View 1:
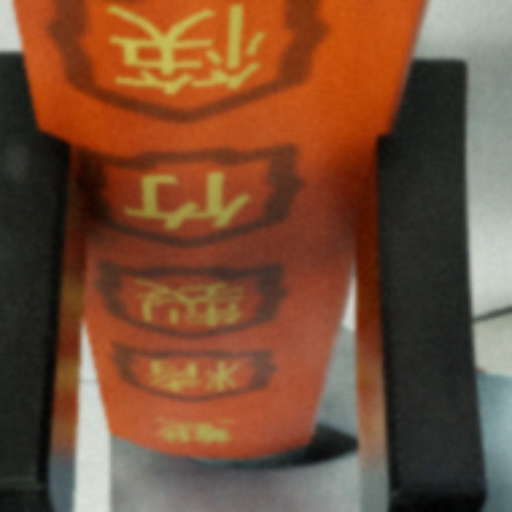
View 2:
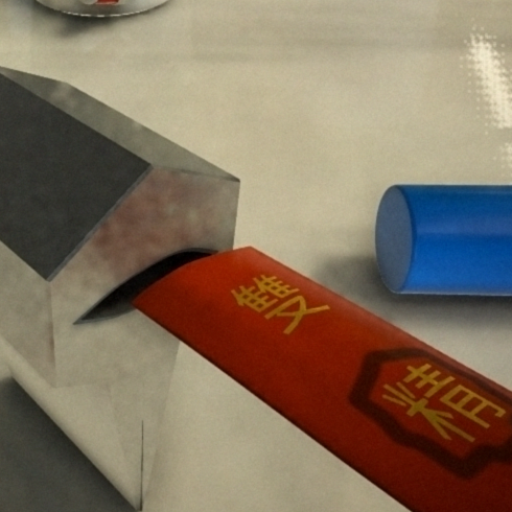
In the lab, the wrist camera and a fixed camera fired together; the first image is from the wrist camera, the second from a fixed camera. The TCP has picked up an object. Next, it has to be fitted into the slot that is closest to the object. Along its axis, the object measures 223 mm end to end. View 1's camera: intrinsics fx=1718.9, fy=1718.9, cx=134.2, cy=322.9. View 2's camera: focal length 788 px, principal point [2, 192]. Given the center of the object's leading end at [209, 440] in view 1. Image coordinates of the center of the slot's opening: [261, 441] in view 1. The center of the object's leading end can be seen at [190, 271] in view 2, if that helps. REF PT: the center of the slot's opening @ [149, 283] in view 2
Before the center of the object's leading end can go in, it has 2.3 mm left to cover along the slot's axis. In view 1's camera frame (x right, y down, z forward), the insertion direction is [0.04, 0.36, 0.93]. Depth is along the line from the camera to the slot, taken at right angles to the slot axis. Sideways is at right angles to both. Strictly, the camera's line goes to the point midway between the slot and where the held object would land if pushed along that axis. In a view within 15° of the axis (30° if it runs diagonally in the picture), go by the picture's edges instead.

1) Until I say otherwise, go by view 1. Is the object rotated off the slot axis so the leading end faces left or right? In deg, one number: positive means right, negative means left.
-1
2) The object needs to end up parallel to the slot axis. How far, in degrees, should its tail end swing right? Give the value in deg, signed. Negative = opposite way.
-1
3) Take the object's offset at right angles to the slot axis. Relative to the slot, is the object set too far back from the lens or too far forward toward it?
Too far forward toward the lens, 0.9 mm.
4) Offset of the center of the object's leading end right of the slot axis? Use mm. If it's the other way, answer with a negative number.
-6.9
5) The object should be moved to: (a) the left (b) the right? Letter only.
b
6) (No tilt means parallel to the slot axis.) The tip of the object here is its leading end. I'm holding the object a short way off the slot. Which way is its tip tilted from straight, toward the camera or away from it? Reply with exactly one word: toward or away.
away
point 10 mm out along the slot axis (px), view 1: [263, 418]
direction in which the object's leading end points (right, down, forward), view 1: [0.04, 0.29, 0.96]
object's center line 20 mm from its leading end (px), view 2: [286, 332]
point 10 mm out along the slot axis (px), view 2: [193, 316]
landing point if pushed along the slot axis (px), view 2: [180, 264]
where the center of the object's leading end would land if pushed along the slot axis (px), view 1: [209, 445]
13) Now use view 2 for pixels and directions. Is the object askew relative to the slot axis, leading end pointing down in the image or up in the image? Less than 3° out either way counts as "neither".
neither
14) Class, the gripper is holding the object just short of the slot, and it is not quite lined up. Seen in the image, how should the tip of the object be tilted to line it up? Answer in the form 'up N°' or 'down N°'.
up 2°
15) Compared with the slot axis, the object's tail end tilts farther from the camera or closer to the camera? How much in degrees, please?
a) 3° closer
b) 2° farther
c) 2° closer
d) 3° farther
a
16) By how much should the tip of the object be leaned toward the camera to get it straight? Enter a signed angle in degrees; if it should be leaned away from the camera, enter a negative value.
3°
